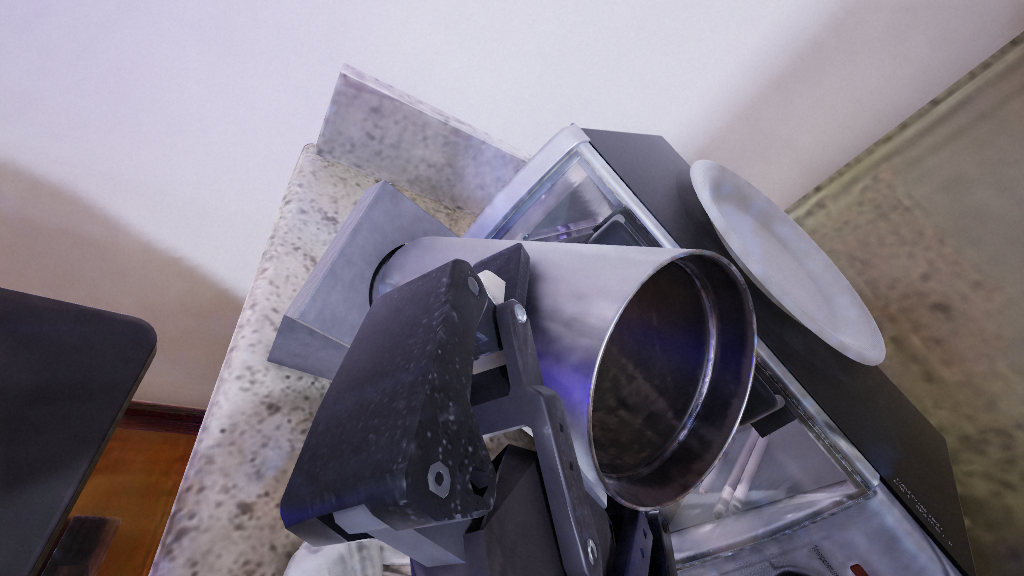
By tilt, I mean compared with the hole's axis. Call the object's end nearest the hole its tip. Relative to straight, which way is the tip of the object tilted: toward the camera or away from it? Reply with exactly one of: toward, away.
away
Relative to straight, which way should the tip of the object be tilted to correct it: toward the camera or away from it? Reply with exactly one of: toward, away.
toward
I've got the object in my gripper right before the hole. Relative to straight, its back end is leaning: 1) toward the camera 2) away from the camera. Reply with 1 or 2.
1
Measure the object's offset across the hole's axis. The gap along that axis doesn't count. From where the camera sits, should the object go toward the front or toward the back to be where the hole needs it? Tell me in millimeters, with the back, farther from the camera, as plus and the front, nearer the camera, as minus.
-1.5 mm
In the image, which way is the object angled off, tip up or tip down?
Tip up
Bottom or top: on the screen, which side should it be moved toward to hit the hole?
bottom
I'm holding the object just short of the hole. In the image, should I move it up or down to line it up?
down
